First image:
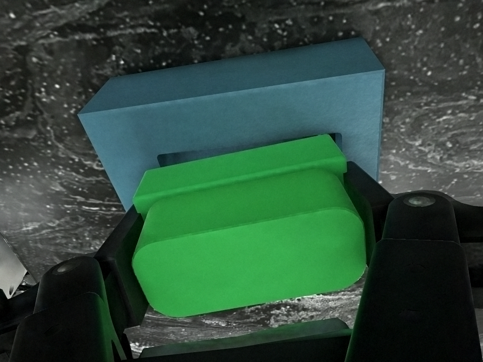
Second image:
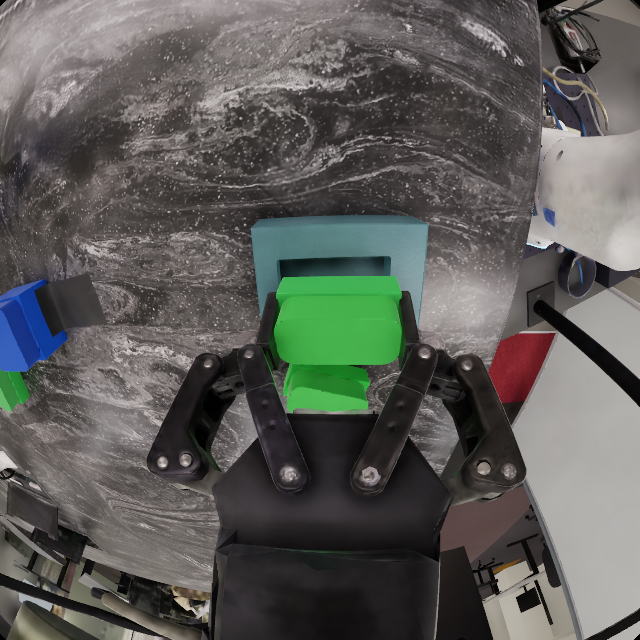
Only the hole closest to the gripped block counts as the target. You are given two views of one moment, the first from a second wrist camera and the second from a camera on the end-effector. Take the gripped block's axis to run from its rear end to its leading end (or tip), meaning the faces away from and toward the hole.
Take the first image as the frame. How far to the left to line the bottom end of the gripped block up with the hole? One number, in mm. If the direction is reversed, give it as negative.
-2.9
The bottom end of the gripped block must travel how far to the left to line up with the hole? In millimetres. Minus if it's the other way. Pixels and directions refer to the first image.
-2.9
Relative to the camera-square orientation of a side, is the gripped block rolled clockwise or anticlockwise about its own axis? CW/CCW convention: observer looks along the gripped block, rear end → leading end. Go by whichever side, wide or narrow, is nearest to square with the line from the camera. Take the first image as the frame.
Anticlockwise
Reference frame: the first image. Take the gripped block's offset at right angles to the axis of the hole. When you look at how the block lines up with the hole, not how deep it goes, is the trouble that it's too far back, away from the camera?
No
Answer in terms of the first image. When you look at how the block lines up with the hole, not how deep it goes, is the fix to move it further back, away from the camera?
Yes
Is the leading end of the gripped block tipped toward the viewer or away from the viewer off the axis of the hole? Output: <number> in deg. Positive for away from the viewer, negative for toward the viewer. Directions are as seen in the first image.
9
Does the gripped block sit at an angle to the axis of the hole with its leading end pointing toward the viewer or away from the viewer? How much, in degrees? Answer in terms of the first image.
9° away
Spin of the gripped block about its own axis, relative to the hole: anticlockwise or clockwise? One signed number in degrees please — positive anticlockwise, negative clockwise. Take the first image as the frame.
1
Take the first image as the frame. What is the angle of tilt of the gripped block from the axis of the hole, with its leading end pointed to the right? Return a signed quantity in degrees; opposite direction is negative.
-5
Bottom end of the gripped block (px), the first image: (244, 191)
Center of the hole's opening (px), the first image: (252, 182)
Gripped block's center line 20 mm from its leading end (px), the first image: (247, 225)
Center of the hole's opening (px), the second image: (334, 285)
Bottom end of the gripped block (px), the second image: (339, 300)
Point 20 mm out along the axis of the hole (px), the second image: (338, 299)
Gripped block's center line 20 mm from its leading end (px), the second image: (338, 320)
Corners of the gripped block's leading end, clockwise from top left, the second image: (281, 277), (396, 275), (392, 322), (288, 323)
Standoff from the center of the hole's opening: 10.9 mm
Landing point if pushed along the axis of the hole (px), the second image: (338, 293)
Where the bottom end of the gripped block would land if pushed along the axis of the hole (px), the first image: (246, 173)
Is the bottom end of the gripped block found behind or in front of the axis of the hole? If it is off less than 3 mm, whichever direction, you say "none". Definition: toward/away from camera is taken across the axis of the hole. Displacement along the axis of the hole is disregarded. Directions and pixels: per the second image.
Behind
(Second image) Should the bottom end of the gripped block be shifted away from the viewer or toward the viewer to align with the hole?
Toward
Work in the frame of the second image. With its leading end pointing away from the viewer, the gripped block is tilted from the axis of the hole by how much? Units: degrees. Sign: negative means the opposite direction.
-6
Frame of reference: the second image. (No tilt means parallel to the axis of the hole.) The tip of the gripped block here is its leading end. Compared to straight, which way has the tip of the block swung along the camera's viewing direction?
Toward the camera
